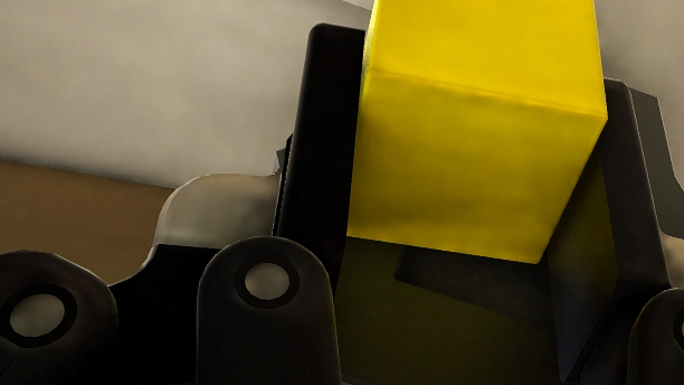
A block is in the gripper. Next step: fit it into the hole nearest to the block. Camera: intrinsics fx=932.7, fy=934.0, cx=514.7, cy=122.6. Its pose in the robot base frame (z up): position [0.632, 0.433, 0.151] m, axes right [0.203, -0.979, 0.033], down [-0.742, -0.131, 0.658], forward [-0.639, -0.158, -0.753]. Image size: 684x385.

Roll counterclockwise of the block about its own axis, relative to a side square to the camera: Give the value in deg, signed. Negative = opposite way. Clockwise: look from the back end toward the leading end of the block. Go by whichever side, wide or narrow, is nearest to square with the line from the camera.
11
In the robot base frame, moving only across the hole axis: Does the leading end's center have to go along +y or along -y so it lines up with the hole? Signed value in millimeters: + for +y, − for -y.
-14.8
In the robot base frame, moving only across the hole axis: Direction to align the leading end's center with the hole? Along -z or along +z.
+z
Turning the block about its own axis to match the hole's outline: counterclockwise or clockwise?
clockwise
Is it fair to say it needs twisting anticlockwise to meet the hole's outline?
No
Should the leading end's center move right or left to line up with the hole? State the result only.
right
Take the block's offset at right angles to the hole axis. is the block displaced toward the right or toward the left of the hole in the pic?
toward the left
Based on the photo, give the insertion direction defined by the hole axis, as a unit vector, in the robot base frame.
[-1.00, 0.09, 0.00]
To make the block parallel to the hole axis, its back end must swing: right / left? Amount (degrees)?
0°
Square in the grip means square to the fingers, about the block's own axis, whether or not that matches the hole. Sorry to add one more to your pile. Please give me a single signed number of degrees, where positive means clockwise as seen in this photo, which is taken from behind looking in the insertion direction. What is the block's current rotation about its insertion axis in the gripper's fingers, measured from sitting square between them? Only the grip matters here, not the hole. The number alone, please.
3
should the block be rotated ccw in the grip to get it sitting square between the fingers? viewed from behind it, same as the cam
yes
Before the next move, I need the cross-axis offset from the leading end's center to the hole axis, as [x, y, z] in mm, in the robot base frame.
[-1.3, -14.8, 1.4]
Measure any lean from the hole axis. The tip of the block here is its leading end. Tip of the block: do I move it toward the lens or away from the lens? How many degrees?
Toward the lens, 2°
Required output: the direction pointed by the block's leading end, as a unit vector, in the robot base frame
[-1.00, 0.07, -0.02]
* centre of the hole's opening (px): (522, 233)
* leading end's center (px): (442, 174)
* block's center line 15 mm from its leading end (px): (466, 101)
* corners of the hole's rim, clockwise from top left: (446, 132), (630, 196), (612, 353), (391, 277)
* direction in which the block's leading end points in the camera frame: [-0.27, 0.71, 0.65]
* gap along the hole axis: 7.9 mm
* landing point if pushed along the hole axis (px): (430, 210)
